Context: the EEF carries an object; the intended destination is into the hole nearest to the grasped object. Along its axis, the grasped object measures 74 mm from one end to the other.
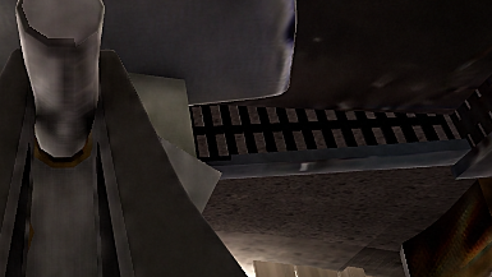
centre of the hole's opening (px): (61, 138)
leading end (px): (61, 134)
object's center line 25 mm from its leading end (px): (62, 112)
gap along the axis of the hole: 4.7 mm
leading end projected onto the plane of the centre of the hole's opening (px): (60, 141)
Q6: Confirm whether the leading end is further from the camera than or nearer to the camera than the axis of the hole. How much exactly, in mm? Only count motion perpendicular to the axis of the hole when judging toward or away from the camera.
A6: nearer, 0.5 mm
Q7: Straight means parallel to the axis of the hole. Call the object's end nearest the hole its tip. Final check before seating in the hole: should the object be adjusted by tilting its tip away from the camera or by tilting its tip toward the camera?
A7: It should be adjusted by tilting its tip 11° toward the camera.
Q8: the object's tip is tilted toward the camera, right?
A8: no
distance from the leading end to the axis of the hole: 0.6 mm
